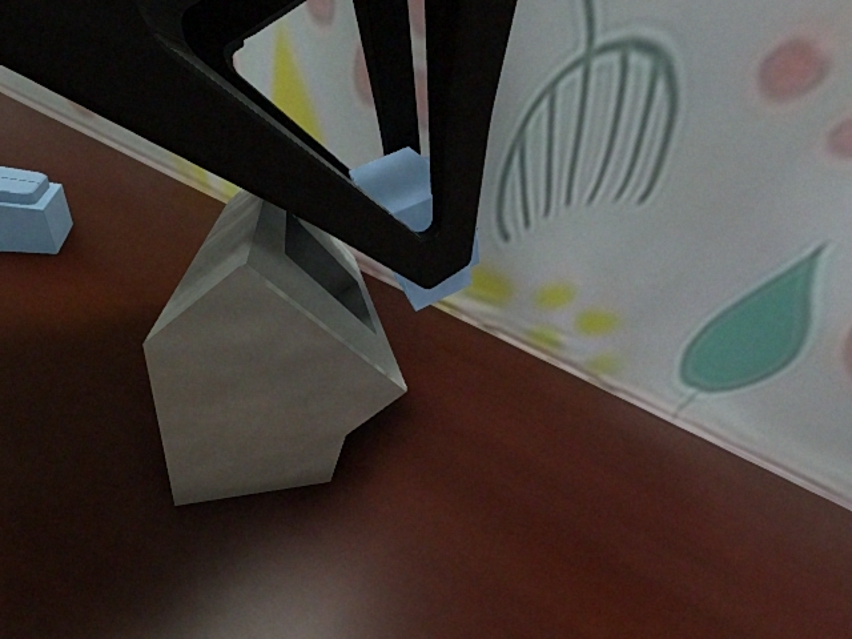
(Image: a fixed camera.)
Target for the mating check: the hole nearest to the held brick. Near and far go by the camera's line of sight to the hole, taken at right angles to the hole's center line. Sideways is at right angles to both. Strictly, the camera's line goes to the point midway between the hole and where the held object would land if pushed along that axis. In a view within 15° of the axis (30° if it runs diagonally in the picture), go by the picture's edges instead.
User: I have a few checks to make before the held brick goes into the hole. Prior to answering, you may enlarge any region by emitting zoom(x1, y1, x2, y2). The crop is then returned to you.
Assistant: zoom(230, 110, 490, 370)
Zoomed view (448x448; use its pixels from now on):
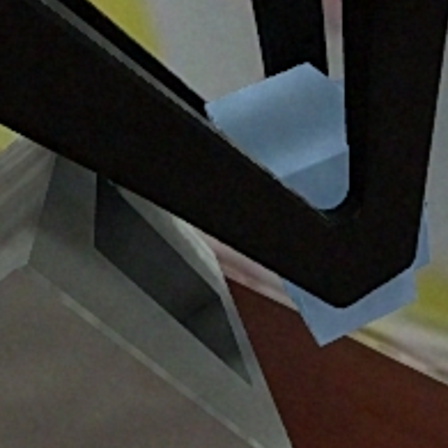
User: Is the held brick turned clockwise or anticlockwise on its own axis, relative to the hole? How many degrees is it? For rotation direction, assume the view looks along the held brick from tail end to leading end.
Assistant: anticlockwise, 7.6°
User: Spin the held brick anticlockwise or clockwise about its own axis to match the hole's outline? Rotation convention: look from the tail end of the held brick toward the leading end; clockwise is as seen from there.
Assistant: clockwise
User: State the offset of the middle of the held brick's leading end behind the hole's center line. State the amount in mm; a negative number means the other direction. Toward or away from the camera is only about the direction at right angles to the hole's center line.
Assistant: 1.4
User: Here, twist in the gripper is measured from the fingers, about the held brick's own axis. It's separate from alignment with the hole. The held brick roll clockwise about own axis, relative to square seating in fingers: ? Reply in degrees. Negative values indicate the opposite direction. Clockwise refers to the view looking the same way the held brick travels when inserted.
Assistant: -6.4
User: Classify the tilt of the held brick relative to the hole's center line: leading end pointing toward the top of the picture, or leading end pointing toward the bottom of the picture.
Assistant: up
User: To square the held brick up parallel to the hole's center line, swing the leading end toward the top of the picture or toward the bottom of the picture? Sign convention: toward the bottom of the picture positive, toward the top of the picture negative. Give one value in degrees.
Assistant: 13.1
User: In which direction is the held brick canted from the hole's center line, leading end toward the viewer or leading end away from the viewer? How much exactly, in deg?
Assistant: toward, 7.1°
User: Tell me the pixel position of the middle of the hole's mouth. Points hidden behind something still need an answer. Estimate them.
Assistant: (174, 277)
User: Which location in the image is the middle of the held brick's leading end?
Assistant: (262, 228)
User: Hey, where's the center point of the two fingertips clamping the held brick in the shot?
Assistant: (336, 240)
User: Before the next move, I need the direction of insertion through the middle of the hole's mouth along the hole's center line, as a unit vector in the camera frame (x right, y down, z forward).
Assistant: [-0.80, 0.59, 0.08]
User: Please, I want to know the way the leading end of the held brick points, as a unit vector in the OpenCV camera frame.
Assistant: [-0.89, 0.44, -0.11]
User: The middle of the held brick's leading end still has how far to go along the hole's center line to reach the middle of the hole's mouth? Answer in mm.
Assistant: 16.7 mm
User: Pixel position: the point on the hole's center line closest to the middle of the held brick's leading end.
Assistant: (253, 216)
